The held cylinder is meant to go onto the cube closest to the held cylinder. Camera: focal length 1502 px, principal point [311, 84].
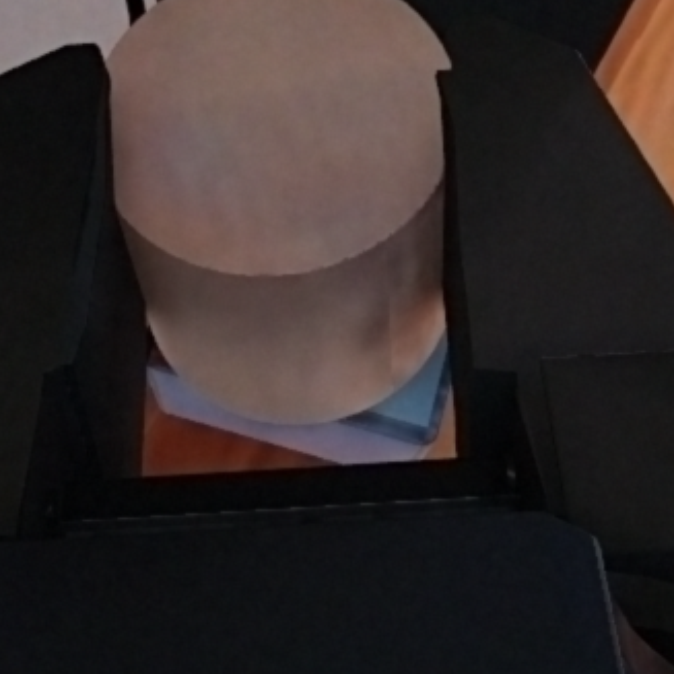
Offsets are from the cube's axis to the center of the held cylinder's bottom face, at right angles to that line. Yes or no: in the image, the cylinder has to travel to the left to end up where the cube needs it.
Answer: No
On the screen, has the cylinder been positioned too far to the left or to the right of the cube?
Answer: It has been positioned too far to the left.
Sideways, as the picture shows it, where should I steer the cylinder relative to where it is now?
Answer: Further right
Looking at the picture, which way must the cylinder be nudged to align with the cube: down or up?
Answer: Up
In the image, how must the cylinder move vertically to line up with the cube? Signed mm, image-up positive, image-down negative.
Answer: +3.8 mm
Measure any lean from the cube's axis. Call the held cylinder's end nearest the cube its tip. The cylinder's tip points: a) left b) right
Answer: b
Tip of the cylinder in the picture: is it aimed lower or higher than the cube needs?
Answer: lower
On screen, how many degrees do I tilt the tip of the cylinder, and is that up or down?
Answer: 12°, up
